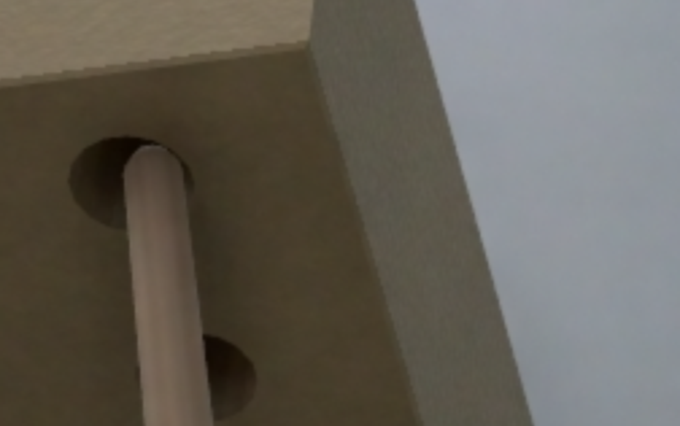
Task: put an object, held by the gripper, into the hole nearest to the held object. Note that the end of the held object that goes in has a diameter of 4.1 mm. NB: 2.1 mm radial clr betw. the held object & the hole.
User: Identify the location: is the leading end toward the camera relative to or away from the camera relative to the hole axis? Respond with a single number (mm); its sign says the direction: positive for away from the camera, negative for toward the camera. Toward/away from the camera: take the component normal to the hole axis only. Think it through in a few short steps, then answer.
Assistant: Leading end at [151, 155], hole at [131, 184]
Gap along the axis ≈ 0.4 mm
Pushed straight in, it lands at [151, 151]
Its miss has a component of 35.8 px toward the camera
Scale that way ≈ 11.37 px/mm
Offset = 35.8 / 11.37 = 3.1 mm
So: -3.1
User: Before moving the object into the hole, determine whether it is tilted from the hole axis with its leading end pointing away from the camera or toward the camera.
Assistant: toward
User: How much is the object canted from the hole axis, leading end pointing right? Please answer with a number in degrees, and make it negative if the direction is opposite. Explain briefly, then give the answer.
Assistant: Leading end at [151, 155]
20 mm back along its center line: [174, 379]
If it were straight, that would be at [117, 364]
The difference has a component of 58.4 px right
At about 16.0 px/mm, that's 58.4 / 16.0 = 3.6 mm
Its back end leans asin(3.6 / 20) = 10° that way, so its leading end points left
So: -10
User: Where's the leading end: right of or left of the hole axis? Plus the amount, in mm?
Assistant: right, 1.0 mm
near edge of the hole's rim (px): [139, 136]
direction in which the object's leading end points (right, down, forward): [-0.08, -0.69, 0.72]
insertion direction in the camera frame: [0.09, -0.64, 0.76]
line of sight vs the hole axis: 42 degrees
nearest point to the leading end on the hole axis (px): [130, 188]
